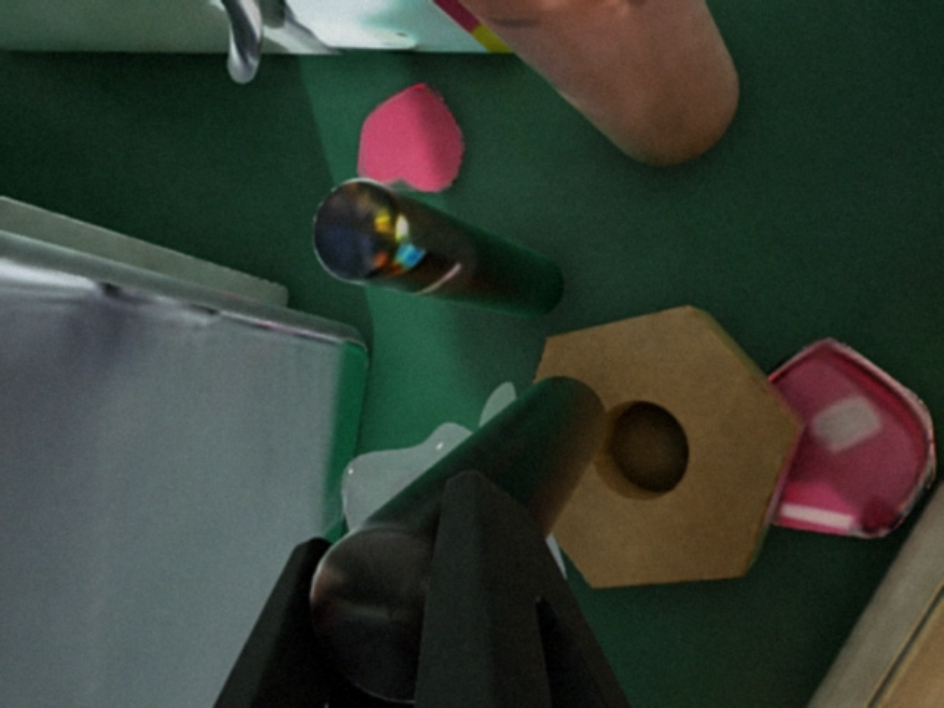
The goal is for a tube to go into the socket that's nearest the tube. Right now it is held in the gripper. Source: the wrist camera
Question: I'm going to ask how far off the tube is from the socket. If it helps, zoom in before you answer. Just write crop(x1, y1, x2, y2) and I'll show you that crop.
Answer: crop(310, 218, 800, 708)
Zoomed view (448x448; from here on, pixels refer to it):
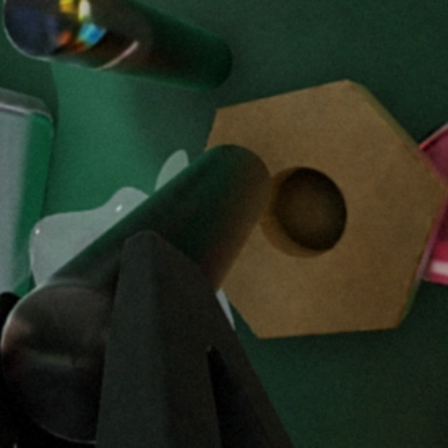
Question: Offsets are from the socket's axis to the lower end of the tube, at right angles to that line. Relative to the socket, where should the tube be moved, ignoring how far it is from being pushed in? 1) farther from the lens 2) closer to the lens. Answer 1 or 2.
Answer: 2
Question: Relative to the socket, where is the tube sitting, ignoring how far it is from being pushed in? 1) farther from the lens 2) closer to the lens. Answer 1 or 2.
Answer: 1
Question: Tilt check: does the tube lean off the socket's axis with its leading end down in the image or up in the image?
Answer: Up
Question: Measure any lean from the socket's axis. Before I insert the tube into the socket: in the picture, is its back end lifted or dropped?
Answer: Dropped
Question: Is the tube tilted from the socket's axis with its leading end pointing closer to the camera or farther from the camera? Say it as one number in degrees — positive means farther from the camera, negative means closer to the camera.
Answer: 8
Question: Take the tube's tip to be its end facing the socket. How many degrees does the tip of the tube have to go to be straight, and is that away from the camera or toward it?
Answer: 8°, toward the camera
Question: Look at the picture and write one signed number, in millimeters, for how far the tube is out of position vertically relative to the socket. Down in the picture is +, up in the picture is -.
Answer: -9.9 mm
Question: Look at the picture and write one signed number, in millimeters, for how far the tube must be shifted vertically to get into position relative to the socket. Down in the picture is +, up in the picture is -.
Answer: +9.9 mm
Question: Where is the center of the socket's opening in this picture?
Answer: [300, 212]
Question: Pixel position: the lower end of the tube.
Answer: [230, 184]
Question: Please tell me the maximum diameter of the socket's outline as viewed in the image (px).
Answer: 93
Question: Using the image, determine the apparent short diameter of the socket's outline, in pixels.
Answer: 88
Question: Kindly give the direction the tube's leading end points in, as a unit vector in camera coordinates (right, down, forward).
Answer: [0.29, -0.14, 0.95]
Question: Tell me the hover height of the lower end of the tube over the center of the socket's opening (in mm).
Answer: 26.8
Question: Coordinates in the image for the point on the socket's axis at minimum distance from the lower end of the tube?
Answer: [268, 220]
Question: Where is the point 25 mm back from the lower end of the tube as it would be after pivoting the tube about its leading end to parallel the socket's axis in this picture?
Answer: [187, 189]
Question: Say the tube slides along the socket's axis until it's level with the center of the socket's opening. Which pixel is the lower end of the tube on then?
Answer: [266, 180]
